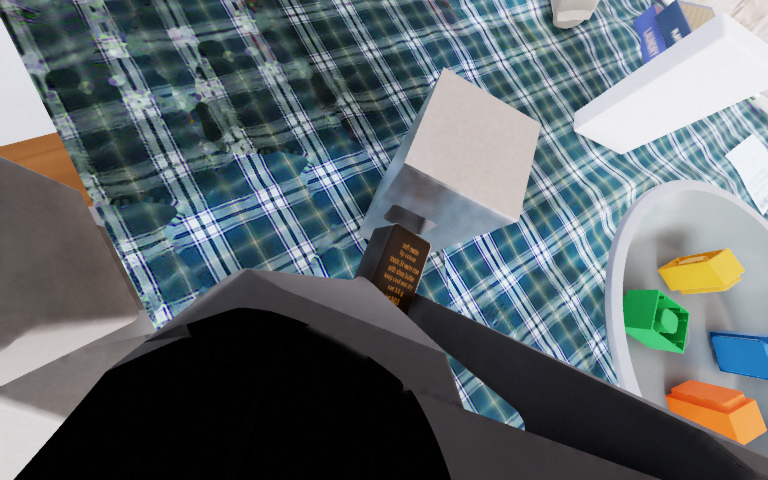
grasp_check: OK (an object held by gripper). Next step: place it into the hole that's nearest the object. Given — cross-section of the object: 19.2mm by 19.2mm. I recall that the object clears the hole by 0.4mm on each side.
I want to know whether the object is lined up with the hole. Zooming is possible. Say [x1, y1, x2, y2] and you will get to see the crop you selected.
[350, 150, 490, 290]
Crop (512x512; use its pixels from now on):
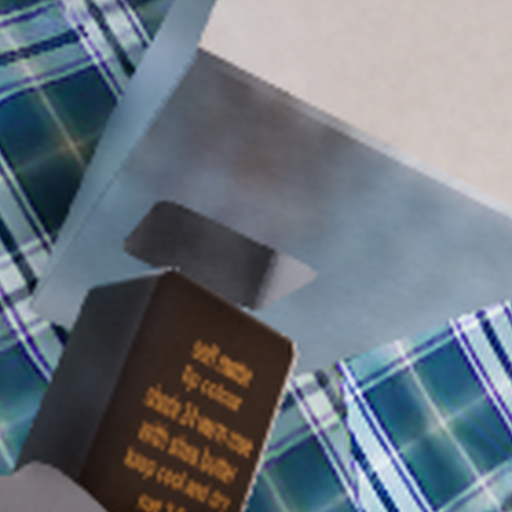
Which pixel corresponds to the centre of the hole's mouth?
(213, 260)
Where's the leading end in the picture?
(193, 309)
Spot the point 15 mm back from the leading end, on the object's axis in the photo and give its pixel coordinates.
(146, 431)
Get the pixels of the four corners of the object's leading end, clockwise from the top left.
(88, 279), (174, 259), (307, 341), (208, 348)
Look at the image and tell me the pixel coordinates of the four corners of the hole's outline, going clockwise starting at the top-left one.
(161, 195), (324, 273), (255, 313), (117, 249)
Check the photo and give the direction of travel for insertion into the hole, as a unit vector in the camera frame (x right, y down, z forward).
[0.36, -0.89, 0.29]
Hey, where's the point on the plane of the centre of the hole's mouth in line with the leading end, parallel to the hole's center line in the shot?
(216, 248)
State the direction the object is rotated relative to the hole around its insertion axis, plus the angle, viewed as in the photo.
clockwise, 17°
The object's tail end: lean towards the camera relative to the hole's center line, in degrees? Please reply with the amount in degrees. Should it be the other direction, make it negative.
-1
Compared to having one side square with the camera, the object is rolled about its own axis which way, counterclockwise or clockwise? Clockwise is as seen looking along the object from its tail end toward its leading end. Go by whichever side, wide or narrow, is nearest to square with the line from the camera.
clockwise
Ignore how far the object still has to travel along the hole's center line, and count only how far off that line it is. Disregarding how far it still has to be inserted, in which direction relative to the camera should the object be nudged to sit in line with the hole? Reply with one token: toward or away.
away
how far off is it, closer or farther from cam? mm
closer, 4 mm
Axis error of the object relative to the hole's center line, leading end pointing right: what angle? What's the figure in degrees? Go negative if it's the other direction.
0
